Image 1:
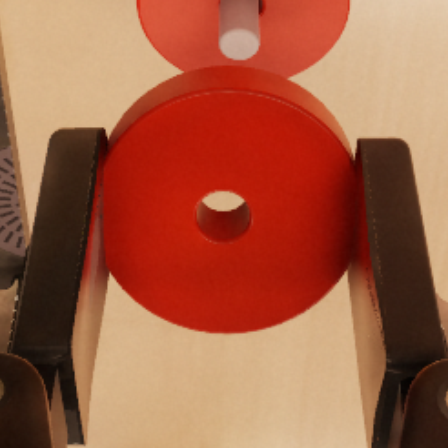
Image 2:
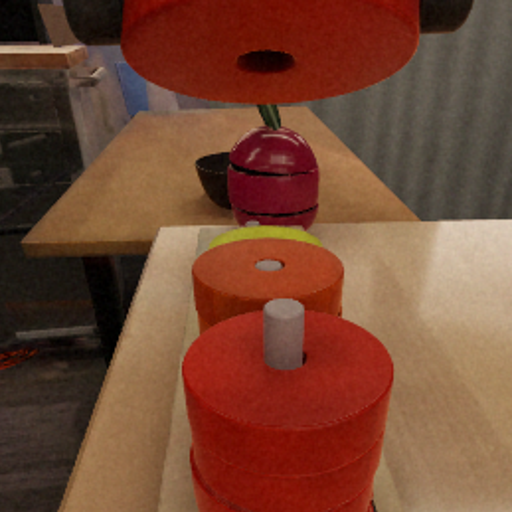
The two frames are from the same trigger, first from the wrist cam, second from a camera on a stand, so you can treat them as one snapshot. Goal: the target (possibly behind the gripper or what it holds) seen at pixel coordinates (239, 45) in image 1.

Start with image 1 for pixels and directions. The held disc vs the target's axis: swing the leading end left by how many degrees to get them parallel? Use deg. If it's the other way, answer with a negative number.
0
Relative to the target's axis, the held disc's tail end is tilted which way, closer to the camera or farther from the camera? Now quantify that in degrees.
closer, 22°
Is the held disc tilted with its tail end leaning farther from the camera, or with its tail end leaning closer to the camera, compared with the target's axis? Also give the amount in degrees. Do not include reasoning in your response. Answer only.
closer, 22°
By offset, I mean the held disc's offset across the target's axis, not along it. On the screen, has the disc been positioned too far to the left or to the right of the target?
It has been positioned too far to the left.
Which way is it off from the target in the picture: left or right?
Left
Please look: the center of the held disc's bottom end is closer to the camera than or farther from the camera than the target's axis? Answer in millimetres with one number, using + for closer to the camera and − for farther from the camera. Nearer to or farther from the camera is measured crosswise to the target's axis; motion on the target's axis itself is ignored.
2
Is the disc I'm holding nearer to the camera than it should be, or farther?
It's nearer than it should be.
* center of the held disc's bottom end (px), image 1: [228, 186]
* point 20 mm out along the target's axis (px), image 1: [240, 128]
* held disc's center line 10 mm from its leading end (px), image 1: [228, 216]
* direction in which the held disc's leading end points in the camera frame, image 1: [-0.03, -0.35, 0.94]
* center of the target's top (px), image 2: [283, 306]
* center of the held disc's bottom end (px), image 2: [270, 63]
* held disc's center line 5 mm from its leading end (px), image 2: [269, 20]
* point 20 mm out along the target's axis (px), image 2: [285, 181]
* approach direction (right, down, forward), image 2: [-0.01, 0.83, 0.55]
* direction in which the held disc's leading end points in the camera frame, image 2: [0.03, 0.98, 0.20]
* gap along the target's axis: 34 mm
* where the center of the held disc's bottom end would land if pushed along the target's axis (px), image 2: [271, 301]
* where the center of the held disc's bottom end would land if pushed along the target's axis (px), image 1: [228, 35]
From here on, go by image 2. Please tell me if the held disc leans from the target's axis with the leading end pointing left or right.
right
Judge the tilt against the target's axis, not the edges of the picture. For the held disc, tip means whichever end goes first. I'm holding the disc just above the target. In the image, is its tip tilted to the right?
Yes
